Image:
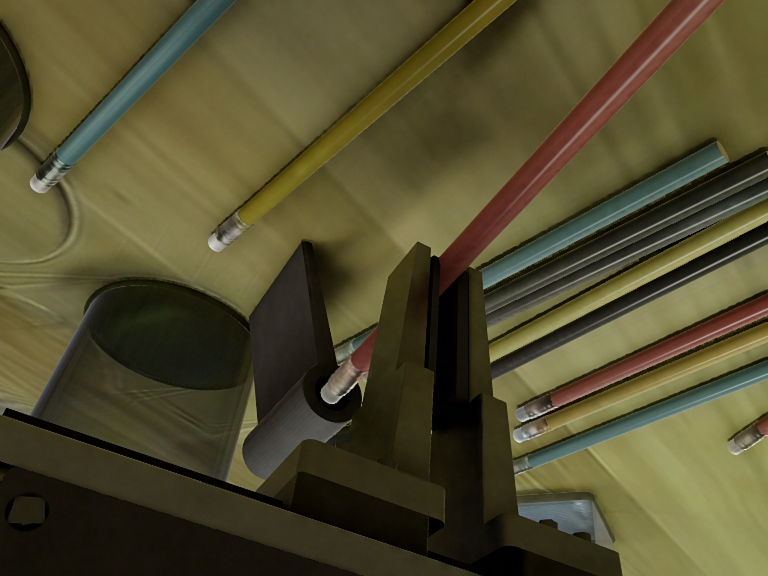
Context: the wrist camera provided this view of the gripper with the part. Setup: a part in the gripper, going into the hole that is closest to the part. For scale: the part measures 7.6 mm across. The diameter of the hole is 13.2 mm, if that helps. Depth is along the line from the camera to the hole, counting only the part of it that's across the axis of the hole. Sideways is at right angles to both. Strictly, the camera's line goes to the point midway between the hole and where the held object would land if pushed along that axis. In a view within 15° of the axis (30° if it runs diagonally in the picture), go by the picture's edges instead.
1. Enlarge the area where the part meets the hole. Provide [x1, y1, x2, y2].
[240, 320, 360, 440]
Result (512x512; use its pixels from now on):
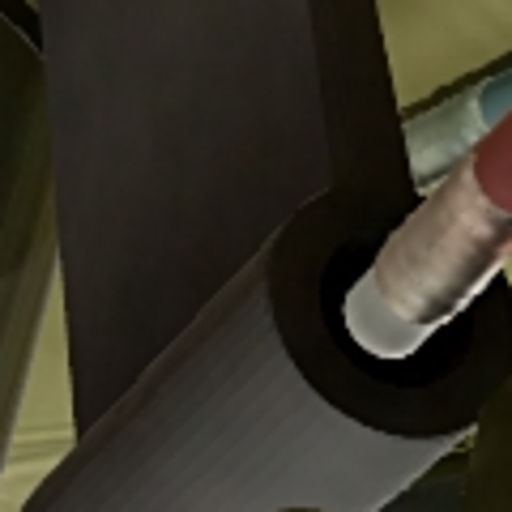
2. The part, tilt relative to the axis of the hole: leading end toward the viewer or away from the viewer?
Toward
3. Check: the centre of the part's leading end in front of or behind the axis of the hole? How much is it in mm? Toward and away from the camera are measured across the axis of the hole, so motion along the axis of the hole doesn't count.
4.3 mm in front
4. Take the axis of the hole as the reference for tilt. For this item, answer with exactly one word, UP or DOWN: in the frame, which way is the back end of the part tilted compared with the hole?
UP
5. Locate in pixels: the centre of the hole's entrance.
(397, 307)
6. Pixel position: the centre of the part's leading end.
(379, 323)
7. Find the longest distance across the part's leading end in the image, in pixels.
87
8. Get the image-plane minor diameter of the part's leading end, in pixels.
68
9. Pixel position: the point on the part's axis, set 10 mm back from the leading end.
(437, 261)
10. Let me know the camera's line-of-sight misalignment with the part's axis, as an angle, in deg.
39
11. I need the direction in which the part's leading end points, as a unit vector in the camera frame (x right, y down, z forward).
[-0.49, 0.57, 0.66]
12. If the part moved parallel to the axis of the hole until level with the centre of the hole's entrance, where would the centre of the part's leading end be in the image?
(364, 338)
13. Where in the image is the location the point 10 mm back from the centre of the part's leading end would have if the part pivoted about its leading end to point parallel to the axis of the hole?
(436, 269)
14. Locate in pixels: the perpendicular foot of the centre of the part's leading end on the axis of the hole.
(412, 293)
